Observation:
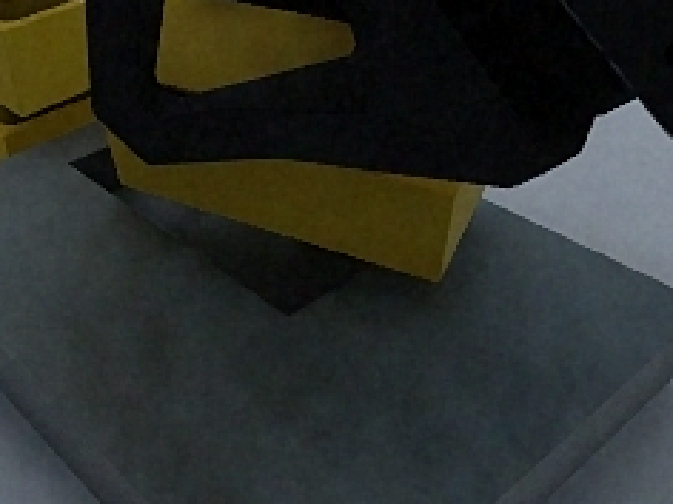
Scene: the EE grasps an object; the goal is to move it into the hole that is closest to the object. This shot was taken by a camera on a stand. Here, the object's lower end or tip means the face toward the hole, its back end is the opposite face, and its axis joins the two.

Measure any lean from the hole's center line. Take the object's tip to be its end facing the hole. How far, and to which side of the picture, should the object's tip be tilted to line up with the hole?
3° to the left

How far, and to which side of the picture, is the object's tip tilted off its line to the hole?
3° to the right

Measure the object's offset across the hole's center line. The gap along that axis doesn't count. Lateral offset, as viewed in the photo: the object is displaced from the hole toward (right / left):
Right

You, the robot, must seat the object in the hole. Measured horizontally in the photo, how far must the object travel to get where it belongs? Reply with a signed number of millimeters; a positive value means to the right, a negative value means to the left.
-13.2 mm

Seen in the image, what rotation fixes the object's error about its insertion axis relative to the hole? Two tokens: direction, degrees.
clockwise 20

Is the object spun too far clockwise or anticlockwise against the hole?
anticlockwise

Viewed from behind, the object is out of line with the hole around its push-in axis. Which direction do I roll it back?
Clockwise

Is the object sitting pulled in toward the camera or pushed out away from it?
Pulled in toward the camera, 4.3 mm.

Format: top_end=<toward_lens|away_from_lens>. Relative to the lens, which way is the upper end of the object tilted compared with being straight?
top_end=toward_lens

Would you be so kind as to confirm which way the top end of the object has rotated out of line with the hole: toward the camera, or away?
Toward

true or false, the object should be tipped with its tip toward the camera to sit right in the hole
true
